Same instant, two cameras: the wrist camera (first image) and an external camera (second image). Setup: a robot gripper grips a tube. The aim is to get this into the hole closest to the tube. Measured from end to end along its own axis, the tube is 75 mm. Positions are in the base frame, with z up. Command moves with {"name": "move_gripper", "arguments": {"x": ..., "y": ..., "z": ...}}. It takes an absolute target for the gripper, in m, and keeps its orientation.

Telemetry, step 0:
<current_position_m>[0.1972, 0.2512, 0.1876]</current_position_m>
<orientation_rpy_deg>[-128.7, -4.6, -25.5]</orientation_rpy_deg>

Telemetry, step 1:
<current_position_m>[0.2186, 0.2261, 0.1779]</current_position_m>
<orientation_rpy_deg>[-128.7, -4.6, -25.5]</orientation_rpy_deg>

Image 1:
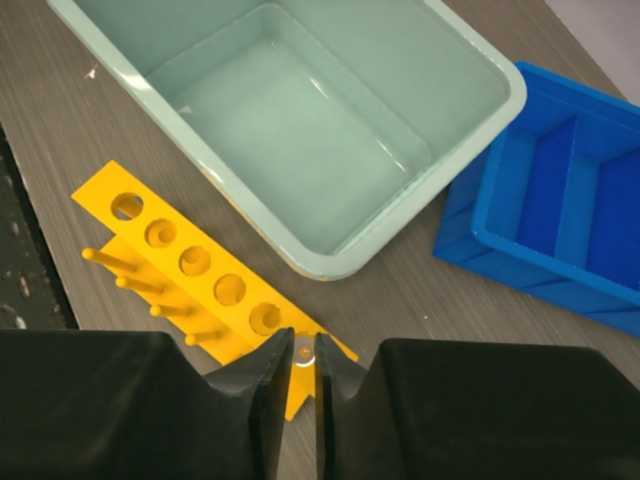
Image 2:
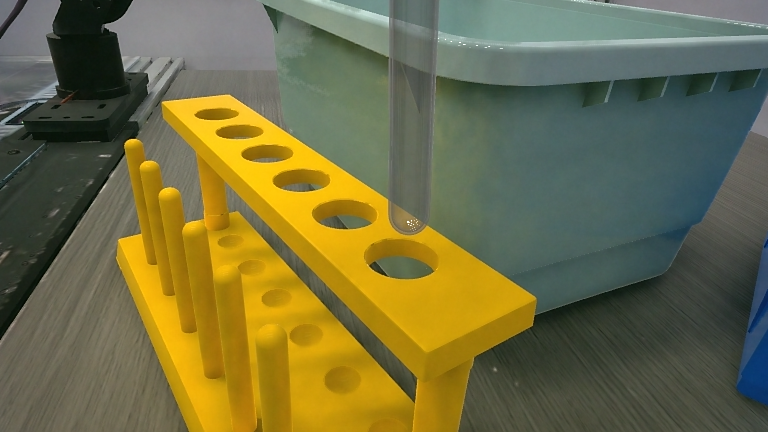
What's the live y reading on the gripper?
0.2261 m
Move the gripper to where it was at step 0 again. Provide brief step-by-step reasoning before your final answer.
Now at [0.2186, 0.2261, 0.1779]
Move by [-0.0214, 0.0251, 0.0097]
x: 0.2186 - 0.0214 = 0.1972
y: 0.2261 + 0.0251 = 0.2512
z: 0.1779 + 0.0097 = 0.1876
So: {"name": "move_gripper", "arguments": {"x": 0.1972, "y": 0.2512, "z": 0.1876}}
